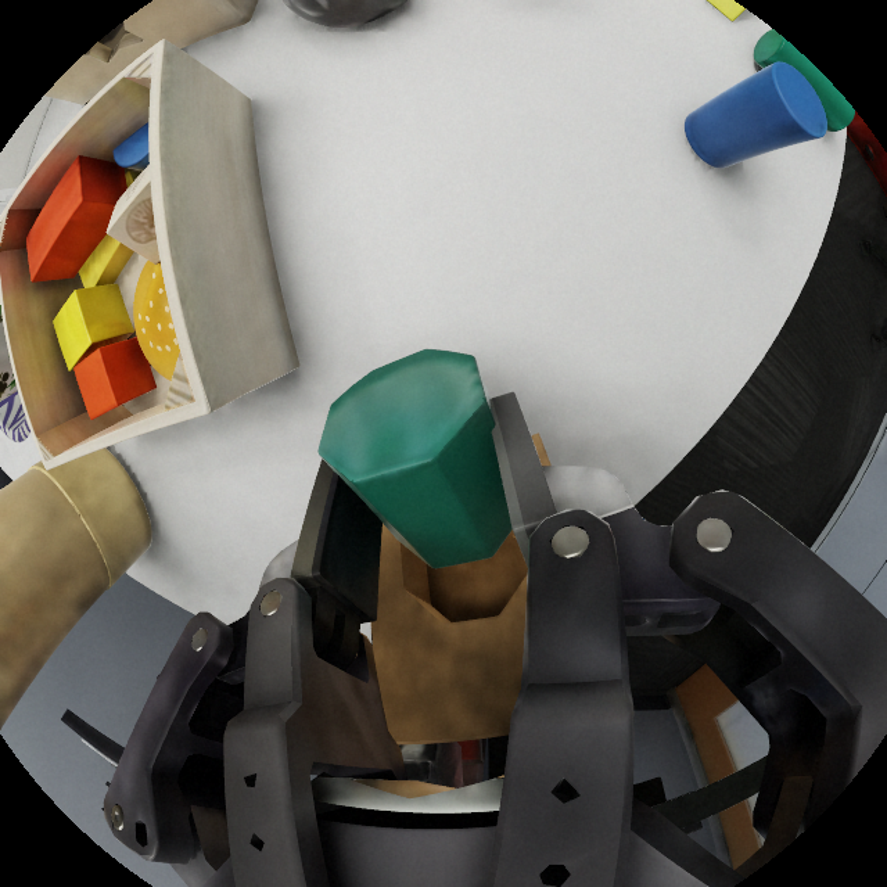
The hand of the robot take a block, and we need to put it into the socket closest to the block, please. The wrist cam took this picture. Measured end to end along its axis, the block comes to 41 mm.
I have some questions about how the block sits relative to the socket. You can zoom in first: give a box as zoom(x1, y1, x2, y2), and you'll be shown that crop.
zoom(300, 280, 660, 640)
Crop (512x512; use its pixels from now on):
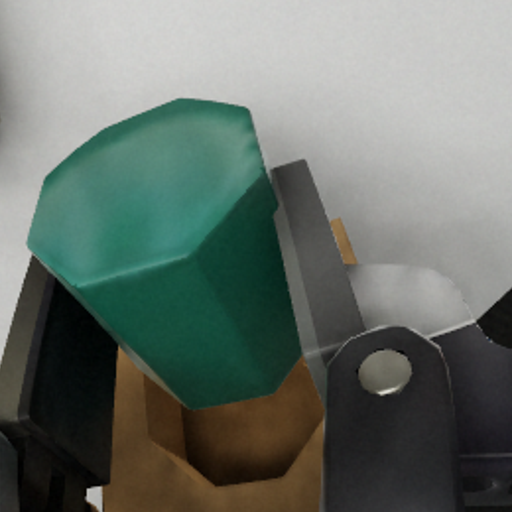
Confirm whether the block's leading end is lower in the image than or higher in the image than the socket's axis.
Higher
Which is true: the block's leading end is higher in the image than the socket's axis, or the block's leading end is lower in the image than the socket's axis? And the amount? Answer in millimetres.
Higher, 11.1 mm
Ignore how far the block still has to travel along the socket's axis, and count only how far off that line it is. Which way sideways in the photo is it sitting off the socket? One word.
right
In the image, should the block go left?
Yes
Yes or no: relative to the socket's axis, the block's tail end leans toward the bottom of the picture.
No
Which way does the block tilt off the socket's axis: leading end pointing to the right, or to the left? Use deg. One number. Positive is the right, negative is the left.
3
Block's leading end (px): (221, 322)
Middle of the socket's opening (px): (226, 394)
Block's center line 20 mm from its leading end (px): (183, 261)
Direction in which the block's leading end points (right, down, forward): [0.35, 0.66, 0.66]
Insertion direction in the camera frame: [0.31, 0.58, 0.75]
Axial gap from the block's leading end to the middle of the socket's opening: 11.9 mm
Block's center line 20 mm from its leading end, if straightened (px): (187, 271)
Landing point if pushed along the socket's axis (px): (236, 346)
